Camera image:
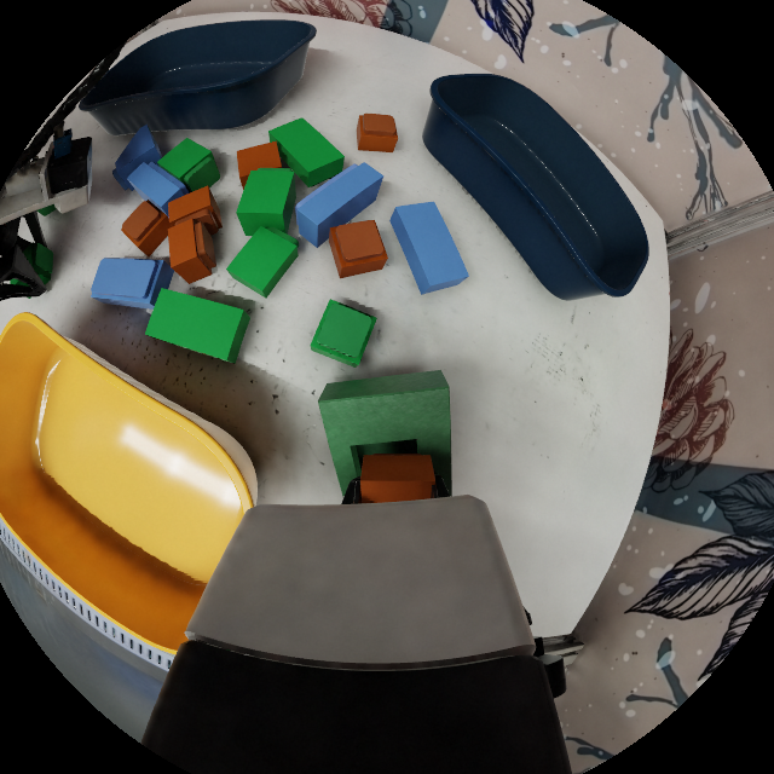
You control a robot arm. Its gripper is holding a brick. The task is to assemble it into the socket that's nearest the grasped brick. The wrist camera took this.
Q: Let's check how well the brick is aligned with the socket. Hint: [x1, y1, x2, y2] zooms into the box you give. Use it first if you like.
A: [260, 370, 430, 540]
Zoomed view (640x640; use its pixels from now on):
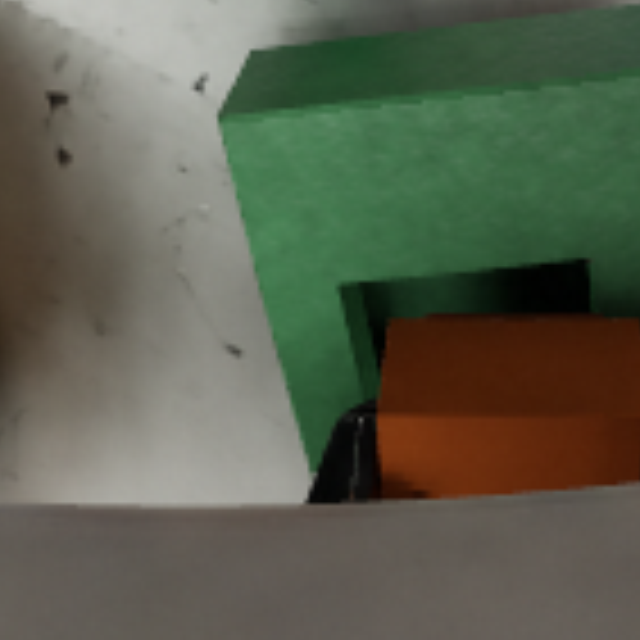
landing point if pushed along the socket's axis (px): [511, 374]
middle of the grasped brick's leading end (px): [512, 390]
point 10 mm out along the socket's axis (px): [479, 418]
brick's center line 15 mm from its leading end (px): [514, 464]
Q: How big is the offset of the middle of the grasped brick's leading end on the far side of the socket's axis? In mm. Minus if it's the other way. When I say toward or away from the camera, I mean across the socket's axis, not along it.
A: 0.4
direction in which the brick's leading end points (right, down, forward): [0.01, -0.39, 0.92]
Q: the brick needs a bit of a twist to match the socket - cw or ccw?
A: ccw
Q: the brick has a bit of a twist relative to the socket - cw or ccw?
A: cw
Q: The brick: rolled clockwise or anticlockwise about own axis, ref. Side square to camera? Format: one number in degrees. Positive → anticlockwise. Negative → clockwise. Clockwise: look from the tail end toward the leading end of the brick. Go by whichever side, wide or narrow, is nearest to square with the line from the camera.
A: -2.0
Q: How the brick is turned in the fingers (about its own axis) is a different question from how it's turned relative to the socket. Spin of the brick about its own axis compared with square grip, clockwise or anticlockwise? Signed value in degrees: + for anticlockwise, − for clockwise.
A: -5.4
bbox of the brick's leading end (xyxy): [411, 310, 615, 459]
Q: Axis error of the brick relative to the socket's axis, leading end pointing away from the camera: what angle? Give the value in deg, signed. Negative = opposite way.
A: -0.7
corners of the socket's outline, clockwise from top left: [337, 284], [591, 257], [607, 448], [380, 470]
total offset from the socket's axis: 4.5 mm
